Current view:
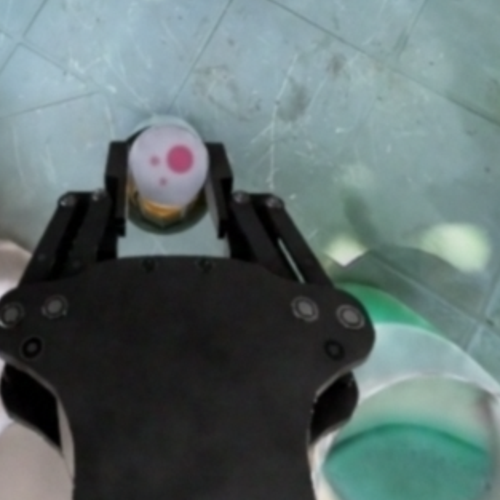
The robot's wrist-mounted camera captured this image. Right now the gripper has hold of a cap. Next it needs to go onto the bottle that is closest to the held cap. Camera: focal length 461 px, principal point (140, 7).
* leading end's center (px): (166, 162)
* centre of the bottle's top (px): (163, 199)
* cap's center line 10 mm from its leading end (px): (167, 163)
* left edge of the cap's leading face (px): (128, 162)
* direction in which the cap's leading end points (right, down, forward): [-0.01, 0.27, 0.96]
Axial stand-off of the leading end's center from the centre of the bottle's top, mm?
Unclear from nearly end-on: roughly 0 to 18 mm. A look from the side would settle it.
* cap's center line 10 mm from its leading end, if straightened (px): (166, 166)
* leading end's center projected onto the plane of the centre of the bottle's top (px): (166, 160)
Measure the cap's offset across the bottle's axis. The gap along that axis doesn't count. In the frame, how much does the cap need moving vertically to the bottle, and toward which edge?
15 mm, toward the bottom edge
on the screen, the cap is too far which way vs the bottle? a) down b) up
b
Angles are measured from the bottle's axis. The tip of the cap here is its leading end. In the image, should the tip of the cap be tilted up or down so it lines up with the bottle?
up
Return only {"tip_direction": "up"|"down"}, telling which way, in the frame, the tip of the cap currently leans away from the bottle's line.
{"tip_direction": "down"}
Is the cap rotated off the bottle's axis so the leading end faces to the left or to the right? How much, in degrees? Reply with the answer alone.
4 deg left
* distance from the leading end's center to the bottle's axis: 15 mm
